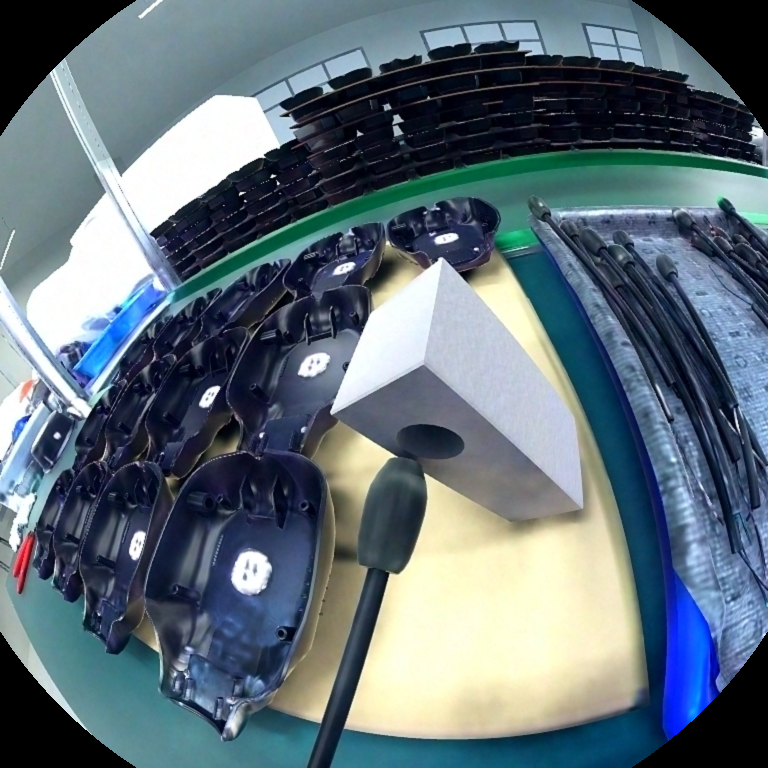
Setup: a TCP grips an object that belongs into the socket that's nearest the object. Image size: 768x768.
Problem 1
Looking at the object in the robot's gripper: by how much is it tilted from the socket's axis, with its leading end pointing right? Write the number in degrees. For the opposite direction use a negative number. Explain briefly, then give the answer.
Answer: Leading end at [404, 465]
50 mm back along its center line: [354, 664]
If it were straight, that would be at [355, 665]
The difference has a component of 1.4 px left
At about 4.78 px/mm, that's 1.4 / 4.78 = 0.3 mm
Its rear end leans asin(0.3 / 50) = 0° that way
Answer: 0
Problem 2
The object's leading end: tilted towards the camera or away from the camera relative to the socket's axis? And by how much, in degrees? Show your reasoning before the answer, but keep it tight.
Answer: Leading end at [404, 465]
50 mm back along its center line: [354, 664]
If it were straight, that would be at [355, 665]
The difference has a component of 1.1 px away from the camera
At about 0.94 px/mm, that's 1.1 / 0.94 = 1.2 mm
Its rear end leans asin(1.2 / 50) = 1° that way, so its leading end points towards the camera
Answer: 1° towards
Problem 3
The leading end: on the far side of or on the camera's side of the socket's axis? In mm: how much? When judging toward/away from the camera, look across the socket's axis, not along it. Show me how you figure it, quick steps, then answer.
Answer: Leading end at [404, 465], socket at [430, 443]
Gap along the axis ≈ 1.7 mm
Pushed straight in, it lands at [406, 459]
Its miss has a component of 20.2 px away from the camera
Scale that way ≈ 1.91 px/mm
Offset = 20.2 / 1.91 = 10.6 mm
Answer: 10.6 mm to the far side
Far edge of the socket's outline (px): [426, 458]
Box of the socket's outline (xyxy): [396, 424, 464, 459]
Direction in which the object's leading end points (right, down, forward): [0.23, -0.77, 0.60]
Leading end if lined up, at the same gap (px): [429, 450]
